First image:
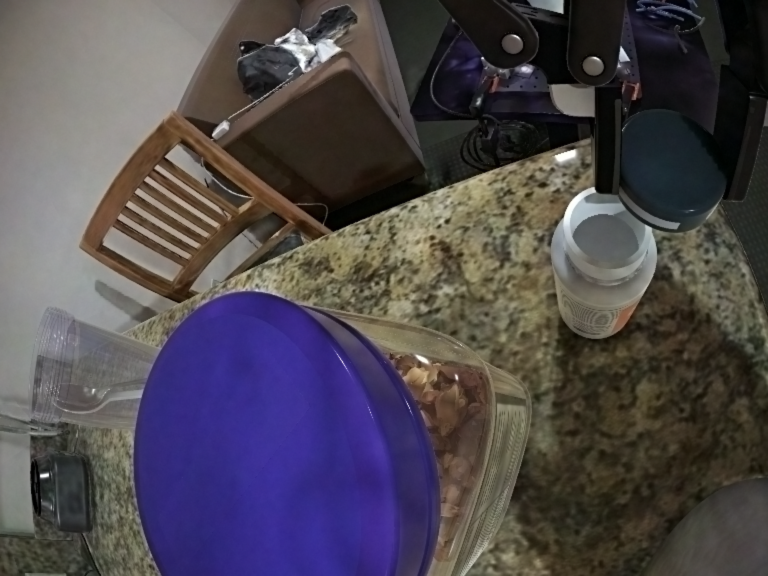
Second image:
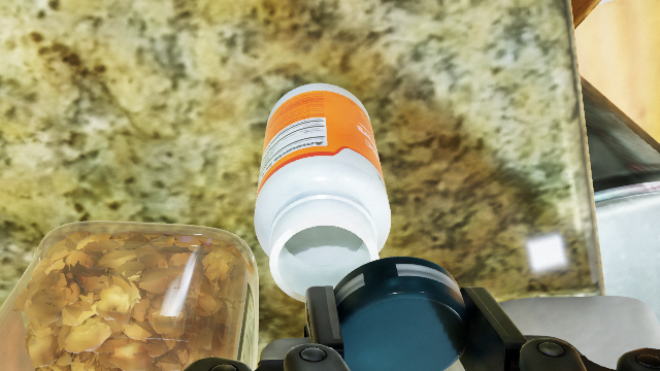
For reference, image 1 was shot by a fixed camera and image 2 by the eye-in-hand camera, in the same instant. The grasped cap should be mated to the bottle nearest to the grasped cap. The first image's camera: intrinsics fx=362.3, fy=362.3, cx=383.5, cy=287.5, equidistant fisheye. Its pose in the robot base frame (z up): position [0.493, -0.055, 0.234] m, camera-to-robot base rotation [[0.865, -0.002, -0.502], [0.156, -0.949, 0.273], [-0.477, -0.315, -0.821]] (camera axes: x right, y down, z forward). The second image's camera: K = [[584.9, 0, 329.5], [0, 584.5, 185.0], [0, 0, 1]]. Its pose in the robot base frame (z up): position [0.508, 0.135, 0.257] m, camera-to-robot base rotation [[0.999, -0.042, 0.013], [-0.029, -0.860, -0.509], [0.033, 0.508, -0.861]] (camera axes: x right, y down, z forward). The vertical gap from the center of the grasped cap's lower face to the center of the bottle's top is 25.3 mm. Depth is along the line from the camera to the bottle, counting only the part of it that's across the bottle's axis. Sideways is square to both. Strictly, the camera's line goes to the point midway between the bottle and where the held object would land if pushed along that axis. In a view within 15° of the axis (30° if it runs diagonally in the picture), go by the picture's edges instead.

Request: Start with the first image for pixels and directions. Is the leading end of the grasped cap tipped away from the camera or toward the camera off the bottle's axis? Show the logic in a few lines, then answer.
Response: Leading end at (664, 179)
10 mm back along its center line: (670, 162)
If it were straight, that would be at (669, 160)
The difference has a component of 1.3 px toward the camera
At about 2.47 px/mm, that's 1.3 / 2.47 = 0.5 mm
Its back end leans asin(0.5 / 10) = 3° that way, so its leading end points away from the camera
Final answer: Away
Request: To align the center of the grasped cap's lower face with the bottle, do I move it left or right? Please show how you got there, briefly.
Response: Leading end at (664, 179), bottle at (607, 225)
Gap along the axis ≈ 25.3 mm
Pushed straight on, it lands at (653, 216)
Its miss has a component of 43.3 px right
Scale that way ≈ 2.46 px/mm
Offset = 43.3 / 2.46 = 17.6 mm
Final answer: Left
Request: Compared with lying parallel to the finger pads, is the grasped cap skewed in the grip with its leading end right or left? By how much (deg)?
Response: 0°
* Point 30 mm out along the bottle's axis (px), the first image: (612, 180)
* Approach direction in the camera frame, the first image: [0.48, 0.31, 0.82]
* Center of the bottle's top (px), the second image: (324, 263)
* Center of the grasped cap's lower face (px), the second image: (393, 305)
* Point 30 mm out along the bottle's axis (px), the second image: (327, 329)
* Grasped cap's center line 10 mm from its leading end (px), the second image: (399, 332)
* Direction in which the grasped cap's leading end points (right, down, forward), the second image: [-0.06, -0.56, 0.83]
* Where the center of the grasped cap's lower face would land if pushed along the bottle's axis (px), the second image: (384, 253)
